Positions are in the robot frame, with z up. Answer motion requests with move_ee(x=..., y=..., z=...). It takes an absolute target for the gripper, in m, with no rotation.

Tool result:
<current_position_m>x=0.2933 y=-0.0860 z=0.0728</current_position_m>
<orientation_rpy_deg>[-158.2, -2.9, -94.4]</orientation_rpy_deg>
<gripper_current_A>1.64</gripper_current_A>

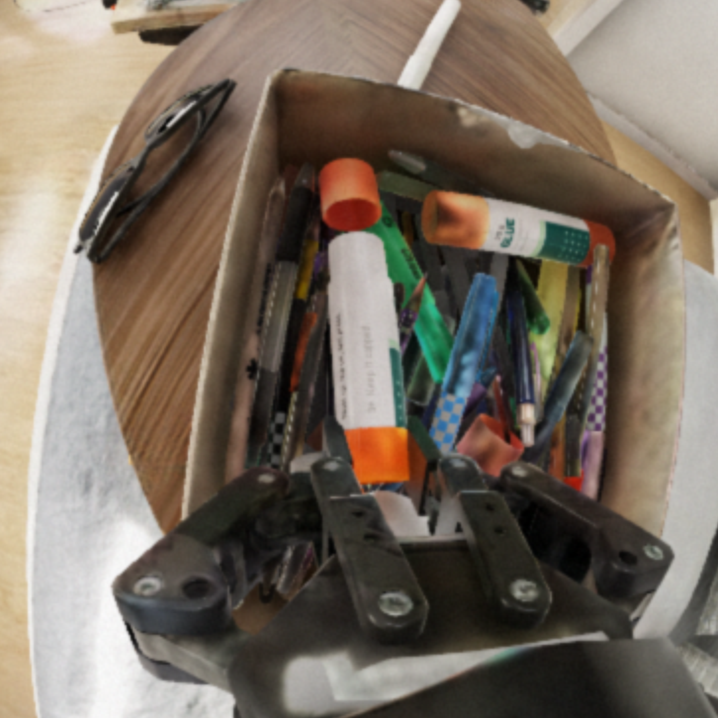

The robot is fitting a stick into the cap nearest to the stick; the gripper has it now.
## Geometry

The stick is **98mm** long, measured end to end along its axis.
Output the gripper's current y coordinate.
-0.0860 m

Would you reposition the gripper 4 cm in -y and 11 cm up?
move_ee(x=0.2933, y=-0.1260, z=0.1828)
